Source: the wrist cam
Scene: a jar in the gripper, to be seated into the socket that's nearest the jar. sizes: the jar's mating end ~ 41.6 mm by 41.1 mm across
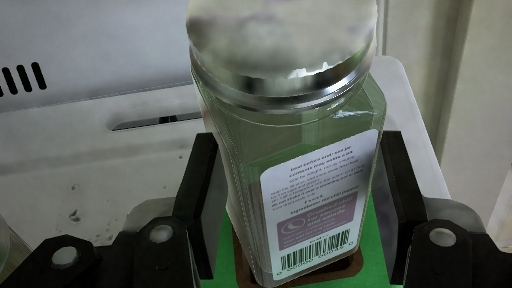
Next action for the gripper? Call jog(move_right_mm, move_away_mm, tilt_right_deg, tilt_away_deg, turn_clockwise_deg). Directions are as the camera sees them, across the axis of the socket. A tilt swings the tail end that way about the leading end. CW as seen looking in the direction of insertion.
jog(0.5, 1.9, -4, 5, 15)

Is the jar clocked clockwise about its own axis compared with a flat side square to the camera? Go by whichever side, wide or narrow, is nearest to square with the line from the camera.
No

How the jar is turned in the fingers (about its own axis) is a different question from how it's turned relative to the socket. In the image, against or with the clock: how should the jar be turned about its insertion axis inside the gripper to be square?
with the clock

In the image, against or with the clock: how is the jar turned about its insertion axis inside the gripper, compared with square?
against the clock

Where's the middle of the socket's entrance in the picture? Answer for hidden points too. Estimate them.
(292, 228)

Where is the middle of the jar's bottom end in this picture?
(290, 226)

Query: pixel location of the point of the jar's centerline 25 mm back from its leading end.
(288, 194)

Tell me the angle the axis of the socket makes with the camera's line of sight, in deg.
32

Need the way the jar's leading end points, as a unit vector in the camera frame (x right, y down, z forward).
[0.08, 0.59, 0.80]

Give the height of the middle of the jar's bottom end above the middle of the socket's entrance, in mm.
5

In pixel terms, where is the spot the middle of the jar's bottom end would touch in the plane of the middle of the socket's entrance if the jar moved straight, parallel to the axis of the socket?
(291, 233)
